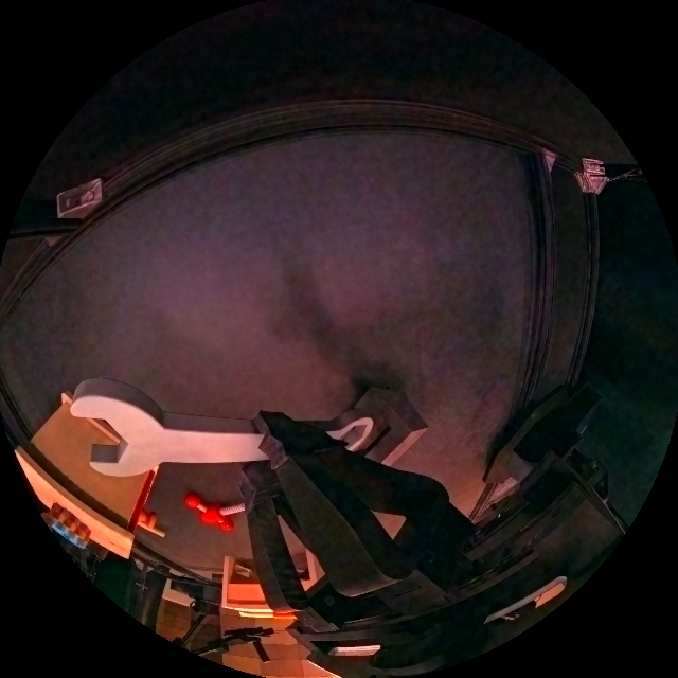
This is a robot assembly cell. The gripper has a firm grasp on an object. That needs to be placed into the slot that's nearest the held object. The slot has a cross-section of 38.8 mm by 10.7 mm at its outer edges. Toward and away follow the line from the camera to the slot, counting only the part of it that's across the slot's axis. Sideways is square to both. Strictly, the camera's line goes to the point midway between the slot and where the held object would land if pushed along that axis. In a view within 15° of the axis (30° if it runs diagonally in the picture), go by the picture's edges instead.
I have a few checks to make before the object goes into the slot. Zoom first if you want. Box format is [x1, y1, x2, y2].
[160, 280, 430, 550]
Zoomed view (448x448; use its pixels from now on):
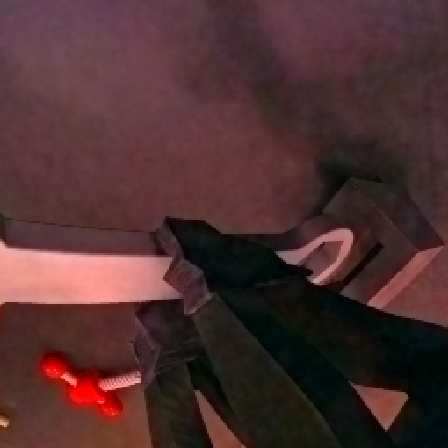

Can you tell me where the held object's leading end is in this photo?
(336, 252)

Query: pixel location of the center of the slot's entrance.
(348, 268)

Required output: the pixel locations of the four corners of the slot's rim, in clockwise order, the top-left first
(368, 229), (384, 246), (328, 303), (315, 286)

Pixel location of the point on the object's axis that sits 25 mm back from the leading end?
(299, 257)

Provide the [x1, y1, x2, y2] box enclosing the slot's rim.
[315, 229, 384, 303]

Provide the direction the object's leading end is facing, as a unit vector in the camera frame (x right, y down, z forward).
[0.64, 0.23, 0.73]

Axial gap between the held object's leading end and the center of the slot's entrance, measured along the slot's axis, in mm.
7.3 mm

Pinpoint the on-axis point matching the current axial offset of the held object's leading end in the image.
(339, 269)

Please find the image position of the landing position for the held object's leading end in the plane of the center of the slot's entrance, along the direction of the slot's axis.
(345, 251)

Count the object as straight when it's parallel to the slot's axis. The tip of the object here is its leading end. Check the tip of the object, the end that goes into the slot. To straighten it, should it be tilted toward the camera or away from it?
Away from it

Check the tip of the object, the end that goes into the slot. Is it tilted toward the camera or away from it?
Toward the camera

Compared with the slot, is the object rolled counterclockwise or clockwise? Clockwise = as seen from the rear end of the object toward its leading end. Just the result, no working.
counterclockwise

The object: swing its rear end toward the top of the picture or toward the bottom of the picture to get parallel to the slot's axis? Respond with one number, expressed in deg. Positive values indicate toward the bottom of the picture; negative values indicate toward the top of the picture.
0

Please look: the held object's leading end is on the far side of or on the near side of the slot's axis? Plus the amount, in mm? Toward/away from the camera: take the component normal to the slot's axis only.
0.0 mm
